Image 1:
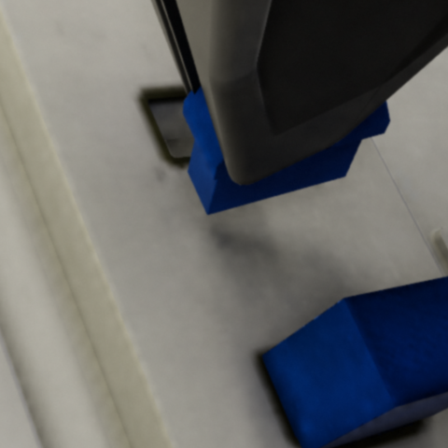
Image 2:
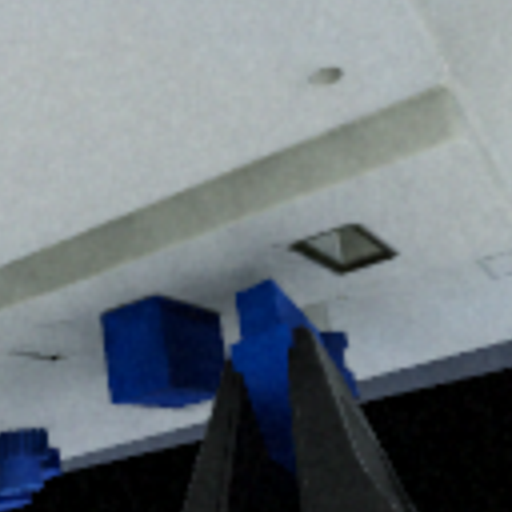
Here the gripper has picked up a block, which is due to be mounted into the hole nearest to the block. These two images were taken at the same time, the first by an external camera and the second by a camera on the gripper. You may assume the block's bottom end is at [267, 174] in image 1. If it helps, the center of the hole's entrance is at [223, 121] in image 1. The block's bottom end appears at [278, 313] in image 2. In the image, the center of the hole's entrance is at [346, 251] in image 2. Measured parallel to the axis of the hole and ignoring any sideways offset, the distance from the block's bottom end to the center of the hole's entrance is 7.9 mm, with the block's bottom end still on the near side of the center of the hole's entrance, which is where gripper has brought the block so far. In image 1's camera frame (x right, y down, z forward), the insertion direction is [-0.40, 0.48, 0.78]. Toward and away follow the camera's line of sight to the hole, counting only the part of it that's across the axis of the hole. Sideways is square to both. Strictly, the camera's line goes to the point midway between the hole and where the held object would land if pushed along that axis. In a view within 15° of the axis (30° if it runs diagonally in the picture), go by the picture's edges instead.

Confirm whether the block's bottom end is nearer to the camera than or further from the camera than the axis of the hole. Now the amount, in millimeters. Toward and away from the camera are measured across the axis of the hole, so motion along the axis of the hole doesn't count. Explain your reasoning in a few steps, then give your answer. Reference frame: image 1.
Image 1: leading end at [267, 174], hole at [223, 121]
Image 2: leading end at [278, 313], hole at [346, 251]
Let g be the gap along the axis, d the offset away from image 1's camera, and s the offset to the right in image 1
s ≈ 8.3 mm
In image 1 it looks -1.0 mm out along the axis: 0.74 g + 0.67 d - 0.03 s = -1.0
In image 2 it looks -12.9 mm across the axis (right is positive): 0.72 d - 0.7 s = -12.9
Solving: g = 7.9 mm, d = -9.8 mm
Answer: nearer, 9.8 mm
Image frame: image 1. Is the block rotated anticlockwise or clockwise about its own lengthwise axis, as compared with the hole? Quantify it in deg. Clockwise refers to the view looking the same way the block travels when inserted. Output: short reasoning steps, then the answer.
Across its leading end, its midline runs from [196, 193] to [335, 154]
Matched to the hole, that would run from [197, 196] to [334, 152]
So it's rolled about 3° clockwise
Answer: clockwise, 3 degrees
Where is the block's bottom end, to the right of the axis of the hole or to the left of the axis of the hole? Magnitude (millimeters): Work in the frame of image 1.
right, 8.3 mm
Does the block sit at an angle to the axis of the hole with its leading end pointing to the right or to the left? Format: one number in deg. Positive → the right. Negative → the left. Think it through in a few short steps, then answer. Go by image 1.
Leading end at [267, 174]
10 mm back along its center line: [284, 121]
If it were straight, that would be at [316, 127]
The difference has a component of 26.9 px to the left
At about 9.17 px/mm, that's 26.9 / 9.17 = 2.9 mm
Its tail end leans asin(2.9 / 10) = 17° that way, so its leading end points to the right
Answer: 17
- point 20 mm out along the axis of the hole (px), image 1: [312, 25]
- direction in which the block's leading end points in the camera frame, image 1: [-0.04, 0.53, 0.85]
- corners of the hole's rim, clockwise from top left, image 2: [298, 245], [349, 227], [390, 256], [344, 271]
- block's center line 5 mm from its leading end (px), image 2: [284, 338]
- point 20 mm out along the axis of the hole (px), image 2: [375, 370]
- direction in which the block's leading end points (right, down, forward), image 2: [-0.15, -0.74, 0.65]
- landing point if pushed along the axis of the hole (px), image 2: [269, 267]
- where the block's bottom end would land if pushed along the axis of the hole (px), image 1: [231, 207]
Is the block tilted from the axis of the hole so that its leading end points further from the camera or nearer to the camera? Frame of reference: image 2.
further
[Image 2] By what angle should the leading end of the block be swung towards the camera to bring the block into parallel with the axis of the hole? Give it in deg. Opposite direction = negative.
22
